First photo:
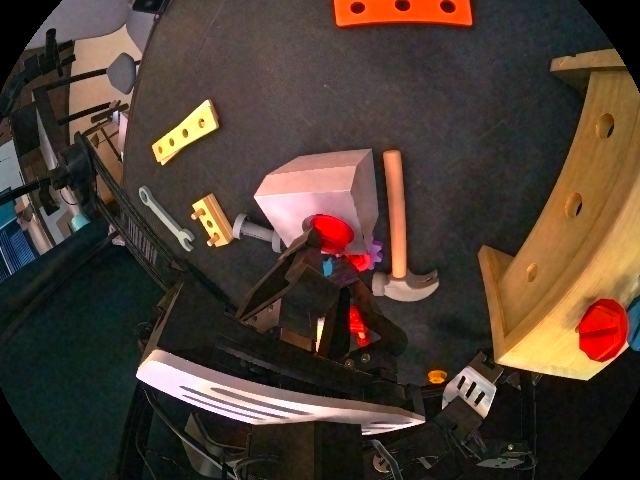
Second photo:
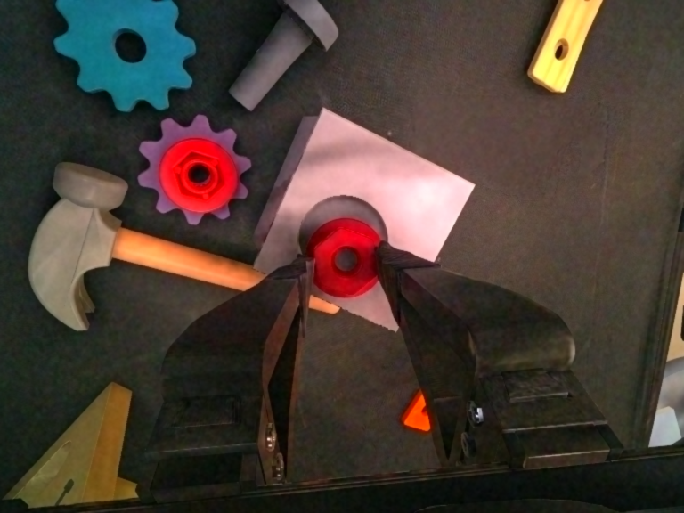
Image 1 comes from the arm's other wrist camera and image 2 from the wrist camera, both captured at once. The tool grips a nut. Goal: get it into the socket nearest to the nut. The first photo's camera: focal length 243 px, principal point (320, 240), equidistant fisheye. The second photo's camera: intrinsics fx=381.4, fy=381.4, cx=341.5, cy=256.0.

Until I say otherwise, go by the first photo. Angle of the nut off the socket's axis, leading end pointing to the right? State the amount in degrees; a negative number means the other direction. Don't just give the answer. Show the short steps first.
Leading end at (331, 230)
10 mm back along its center line: (327, 241)
If it were straight, that would be at (328, 241)
The difference has a component of 0.9 px to the left
At about 1.4 px/mm, that's 0.9 / 1.4 = 0.6 mm
Its rear end leans asin(0.6 / 10) = 3° that way, so its leading end points to the right
=> 3
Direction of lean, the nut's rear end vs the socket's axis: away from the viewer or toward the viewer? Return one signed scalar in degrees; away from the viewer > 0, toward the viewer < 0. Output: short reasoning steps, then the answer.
If it were straight, the nut would be seen about 54° from end-on
It's seen about 58° from end-on
Its rear end leans 58 - 54 = 4° away from the viewer, so its leading end points toward the viewer
=> 4
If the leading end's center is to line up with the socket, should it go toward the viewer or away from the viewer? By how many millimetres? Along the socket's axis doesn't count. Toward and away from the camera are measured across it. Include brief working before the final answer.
Leading end at (331, 230), socket at (326, 231)
Gap along the axis ≈ 1.7 mm
Pushed straight in, it lands at (332, 228)
Its miss has a component of 4.8 px toward the viewer
Scale that way ≈ 0.79 px/mm
Offset = 4.8 / 0.79 = 6.1 mm
=> 6.1 mm away
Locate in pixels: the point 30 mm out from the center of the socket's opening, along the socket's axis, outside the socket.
(316, 265)
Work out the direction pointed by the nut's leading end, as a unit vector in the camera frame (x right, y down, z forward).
[0.32, -0.82, 0.48]
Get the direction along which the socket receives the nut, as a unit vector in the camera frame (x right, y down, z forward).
[0.25, -0.80, 0.55]
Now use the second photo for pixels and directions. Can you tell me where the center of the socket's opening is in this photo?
(342, 241)
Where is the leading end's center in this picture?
(345, 258)
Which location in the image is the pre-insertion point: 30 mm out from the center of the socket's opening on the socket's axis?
(345, 256)
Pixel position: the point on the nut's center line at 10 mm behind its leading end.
(346, 261)
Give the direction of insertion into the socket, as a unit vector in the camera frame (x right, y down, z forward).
[-0.03, -0.21, 0.98]
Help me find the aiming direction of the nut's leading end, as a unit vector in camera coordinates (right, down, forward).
[-0.03, -0.11, 0.99]
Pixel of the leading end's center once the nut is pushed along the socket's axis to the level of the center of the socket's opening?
(345, 257)
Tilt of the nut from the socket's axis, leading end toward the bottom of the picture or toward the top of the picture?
down
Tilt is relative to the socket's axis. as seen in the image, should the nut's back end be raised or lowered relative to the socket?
it should be lowered.
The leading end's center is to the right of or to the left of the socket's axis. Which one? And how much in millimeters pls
1.0 mm right
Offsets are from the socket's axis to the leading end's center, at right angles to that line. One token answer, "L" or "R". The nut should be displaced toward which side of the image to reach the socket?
L
